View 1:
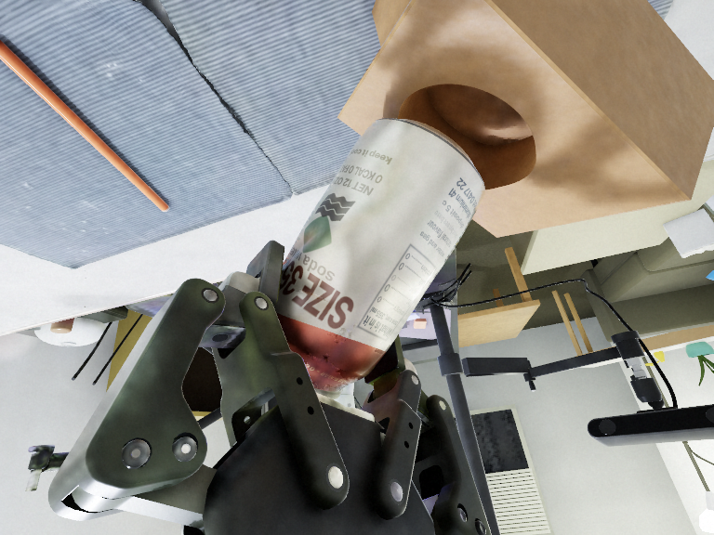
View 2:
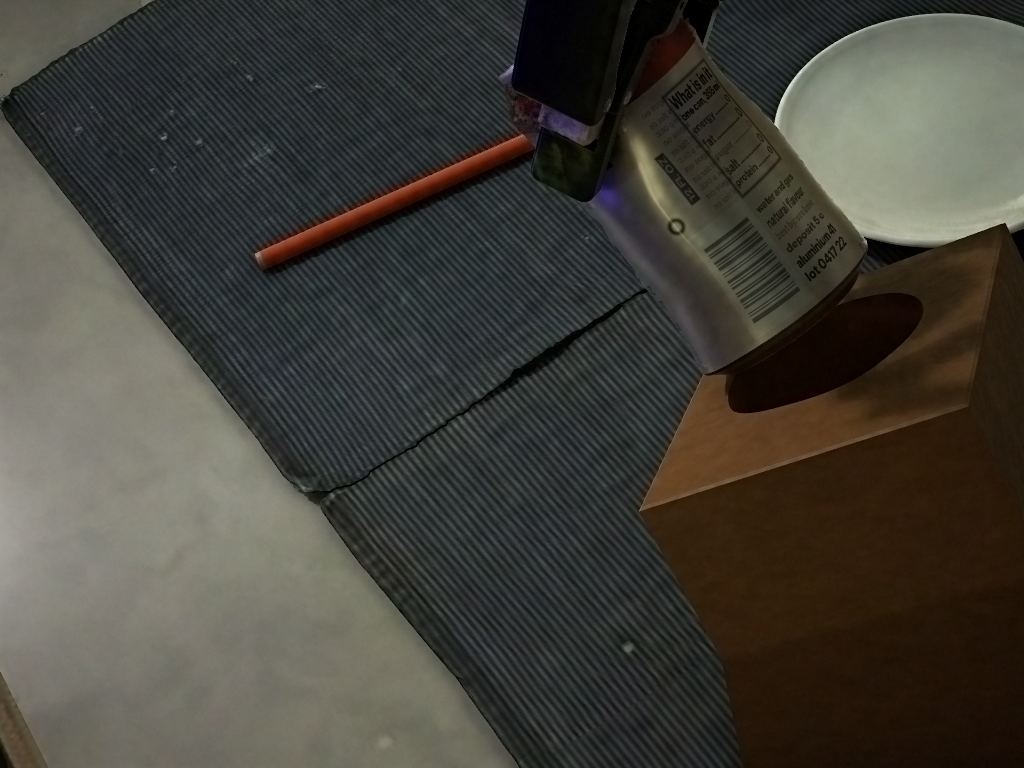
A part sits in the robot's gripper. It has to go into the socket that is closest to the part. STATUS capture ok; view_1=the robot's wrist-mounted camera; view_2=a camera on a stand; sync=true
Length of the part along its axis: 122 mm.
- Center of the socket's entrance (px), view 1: [462, 145]
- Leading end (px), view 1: [432, 156]
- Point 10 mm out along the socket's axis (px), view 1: [454, 162]
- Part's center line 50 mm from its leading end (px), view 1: [376, 240]
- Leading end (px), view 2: [792, 322]
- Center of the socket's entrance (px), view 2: [821, 352]
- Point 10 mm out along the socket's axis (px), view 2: [808, 326]
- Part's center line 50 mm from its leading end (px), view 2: [699, 204]
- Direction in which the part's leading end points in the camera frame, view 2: [0.63, 0.76, 0.15]
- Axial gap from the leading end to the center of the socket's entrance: 9.7 mm
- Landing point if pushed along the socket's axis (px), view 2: [805, 347]
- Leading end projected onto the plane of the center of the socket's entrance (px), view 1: [440, 141]

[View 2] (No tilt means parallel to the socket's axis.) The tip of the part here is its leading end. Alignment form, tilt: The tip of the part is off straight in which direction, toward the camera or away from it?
The tip is off straight by 7° toward the camera.

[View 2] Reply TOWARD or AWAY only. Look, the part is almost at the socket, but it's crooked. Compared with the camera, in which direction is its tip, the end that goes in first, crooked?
TOWARD

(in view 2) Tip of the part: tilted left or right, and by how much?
Right by 11°

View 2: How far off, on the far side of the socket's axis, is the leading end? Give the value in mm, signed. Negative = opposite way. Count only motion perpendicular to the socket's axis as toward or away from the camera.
10.3

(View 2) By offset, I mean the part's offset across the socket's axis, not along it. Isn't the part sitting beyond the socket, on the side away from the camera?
Yes

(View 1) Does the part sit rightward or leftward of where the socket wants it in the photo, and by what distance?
Leftward, 10.3 mm
